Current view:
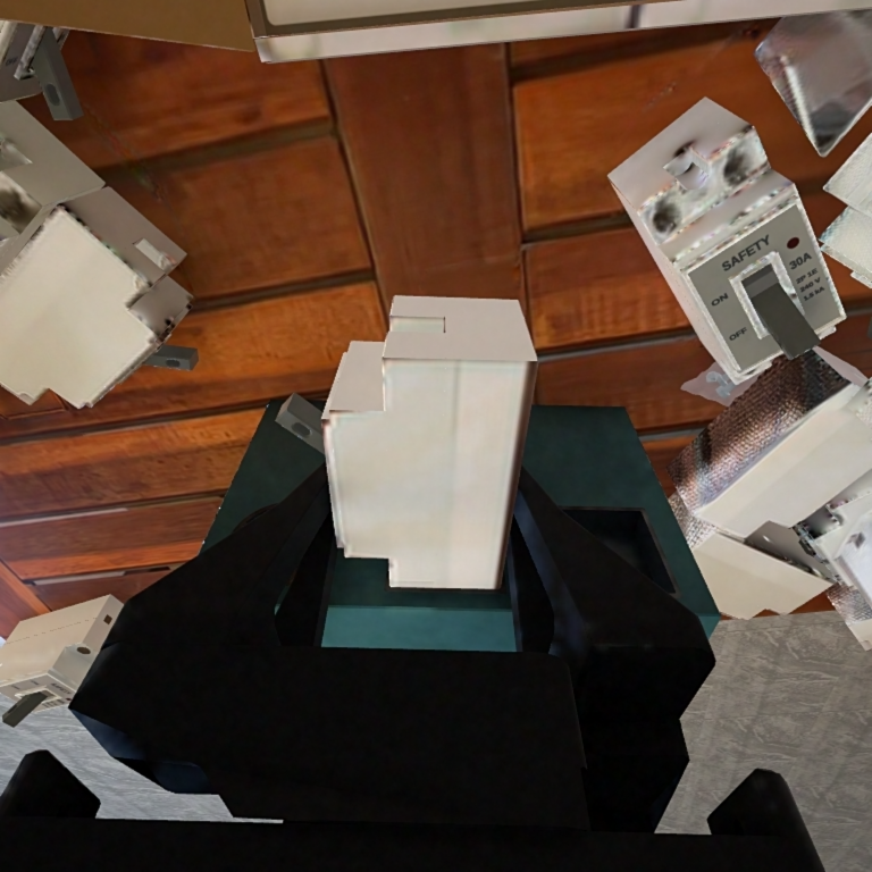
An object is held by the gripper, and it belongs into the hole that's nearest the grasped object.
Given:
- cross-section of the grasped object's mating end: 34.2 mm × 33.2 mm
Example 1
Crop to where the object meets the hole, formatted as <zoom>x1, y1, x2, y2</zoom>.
<zoom>130, 210, 630, 710</zoom>
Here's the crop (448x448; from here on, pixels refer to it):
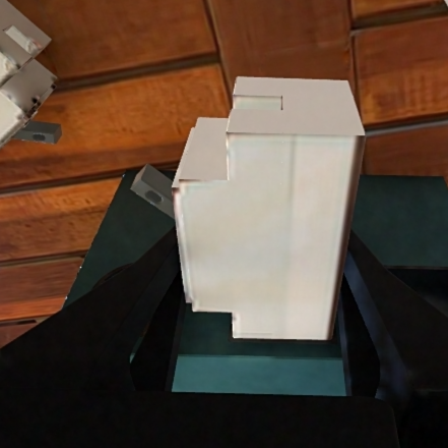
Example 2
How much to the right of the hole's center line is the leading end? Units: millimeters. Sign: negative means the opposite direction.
-0.2
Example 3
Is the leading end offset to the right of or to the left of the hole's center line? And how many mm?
0.2 mm left
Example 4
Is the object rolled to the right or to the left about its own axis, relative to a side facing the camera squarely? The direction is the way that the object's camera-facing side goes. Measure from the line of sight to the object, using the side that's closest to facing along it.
right
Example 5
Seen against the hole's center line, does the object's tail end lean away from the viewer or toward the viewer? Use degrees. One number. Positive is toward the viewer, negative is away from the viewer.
1.2
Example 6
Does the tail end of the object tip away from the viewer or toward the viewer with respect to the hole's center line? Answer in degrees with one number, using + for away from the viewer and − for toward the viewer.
-1.2
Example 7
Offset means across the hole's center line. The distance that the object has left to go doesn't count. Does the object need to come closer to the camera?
No.
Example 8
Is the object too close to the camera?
Yes.
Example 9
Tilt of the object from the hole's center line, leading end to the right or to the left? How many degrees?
0.5° left
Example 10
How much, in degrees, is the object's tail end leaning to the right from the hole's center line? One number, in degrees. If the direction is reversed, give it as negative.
0.5
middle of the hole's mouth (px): (282, 299)
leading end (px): (282, 301)
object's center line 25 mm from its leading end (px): (284, 252)
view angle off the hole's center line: 41.2°
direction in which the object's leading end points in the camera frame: [-0.02, 0.78, 0.63]
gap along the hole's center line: 1.8 mm
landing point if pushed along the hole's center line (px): (282, 304)
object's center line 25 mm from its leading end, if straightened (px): (284, 251)
